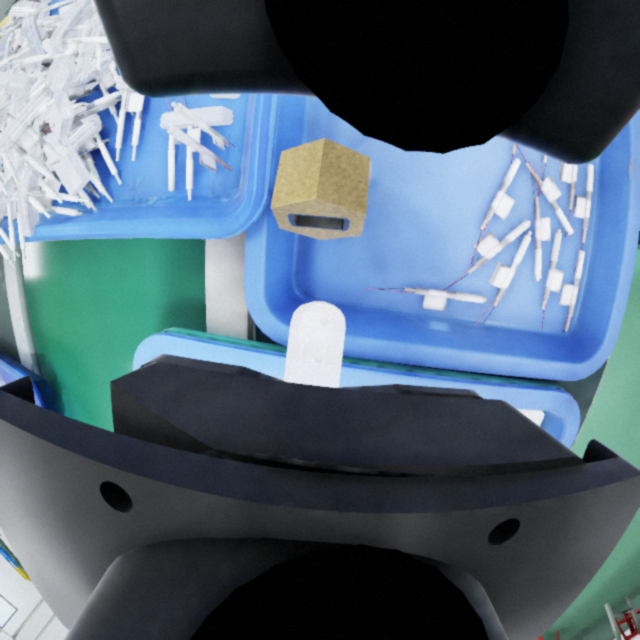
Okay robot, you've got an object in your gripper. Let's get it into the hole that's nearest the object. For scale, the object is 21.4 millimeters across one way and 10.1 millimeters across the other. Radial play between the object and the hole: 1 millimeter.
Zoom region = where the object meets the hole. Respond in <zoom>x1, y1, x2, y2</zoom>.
<zoom>200, 150, 490, 440</zoom>
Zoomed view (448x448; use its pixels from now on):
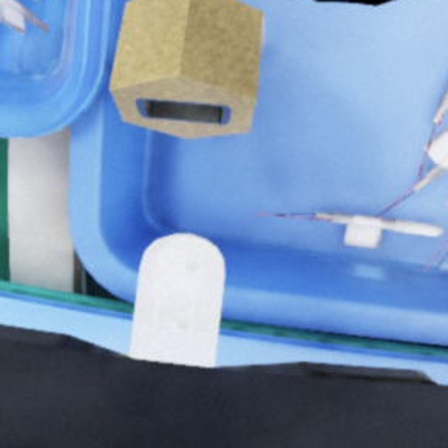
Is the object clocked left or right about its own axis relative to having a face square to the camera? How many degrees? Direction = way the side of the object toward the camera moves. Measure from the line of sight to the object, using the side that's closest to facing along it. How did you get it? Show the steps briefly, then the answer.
Across its leading end, its midline runs from (164, 231) to (207, 239)
Square to the camera, that would run from (163, 232) to (209, 238)
So it's rolled about 24° right
Answer: right, 24 degrees
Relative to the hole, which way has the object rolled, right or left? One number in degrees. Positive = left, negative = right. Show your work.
Across its leading end, its midline runs from (164, 231) to (207, 239)
Matched to the hole, that would run from (163, 232) to (209, 237)
So it's rolled about 27° right
Answer: -27
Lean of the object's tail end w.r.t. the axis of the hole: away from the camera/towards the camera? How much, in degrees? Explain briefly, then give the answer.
If it were straight, the object would be seen about 81° from end-on
It's seen about 81° from end-on
Its tail end leans 81 - 81 = 0°
Answer: 0 degrees
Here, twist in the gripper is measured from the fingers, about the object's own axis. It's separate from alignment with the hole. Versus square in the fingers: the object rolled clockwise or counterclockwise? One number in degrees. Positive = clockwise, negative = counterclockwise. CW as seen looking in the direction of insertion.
23
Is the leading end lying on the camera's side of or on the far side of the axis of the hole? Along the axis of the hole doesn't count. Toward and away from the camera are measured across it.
camera's side
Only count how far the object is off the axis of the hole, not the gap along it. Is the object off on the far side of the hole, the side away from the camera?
No
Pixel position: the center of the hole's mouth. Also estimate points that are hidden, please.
(183, 111)
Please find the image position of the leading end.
(186, 235)
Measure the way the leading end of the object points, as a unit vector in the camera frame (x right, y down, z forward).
[0.11, -0.99, 0.10]
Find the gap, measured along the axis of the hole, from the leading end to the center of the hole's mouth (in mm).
38.2 mm
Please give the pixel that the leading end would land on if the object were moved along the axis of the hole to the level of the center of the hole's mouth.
(202, 101)
